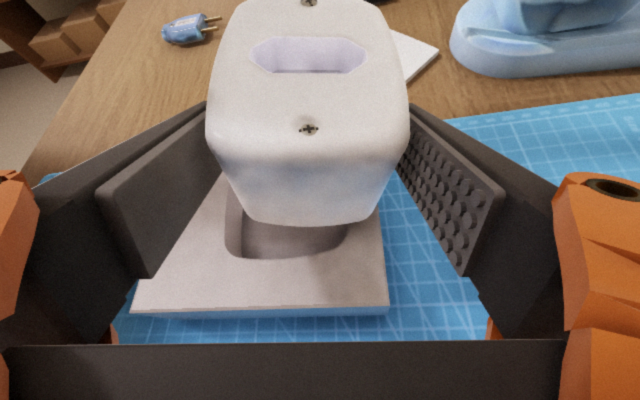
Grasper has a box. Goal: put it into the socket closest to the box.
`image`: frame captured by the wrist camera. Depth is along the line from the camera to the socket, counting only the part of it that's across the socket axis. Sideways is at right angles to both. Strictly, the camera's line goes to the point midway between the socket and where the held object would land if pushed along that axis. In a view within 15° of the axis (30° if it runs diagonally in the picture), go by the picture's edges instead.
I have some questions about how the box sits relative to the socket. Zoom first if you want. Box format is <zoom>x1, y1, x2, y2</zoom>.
<zoom>170, 50, 470, 350</zoom>
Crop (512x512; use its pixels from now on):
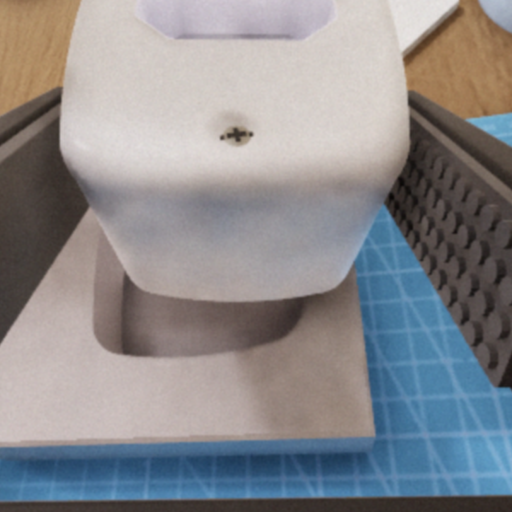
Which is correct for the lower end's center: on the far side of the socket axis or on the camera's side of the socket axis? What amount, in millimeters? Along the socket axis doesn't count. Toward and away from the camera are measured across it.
far side, 2 mm
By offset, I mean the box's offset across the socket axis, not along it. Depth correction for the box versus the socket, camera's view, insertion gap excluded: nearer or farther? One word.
nearer
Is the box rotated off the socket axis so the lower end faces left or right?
left
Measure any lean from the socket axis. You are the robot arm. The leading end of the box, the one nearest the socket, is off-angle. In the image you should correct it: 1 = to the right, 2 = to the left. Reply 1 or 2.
1
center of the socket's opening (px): [198, 220]
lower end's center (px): [238, 171]
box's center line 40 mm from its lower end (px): [237, 41]
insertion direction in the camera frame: [0.19, 0.47, 0.86]
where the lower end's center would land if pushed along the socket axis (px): [246, 194]
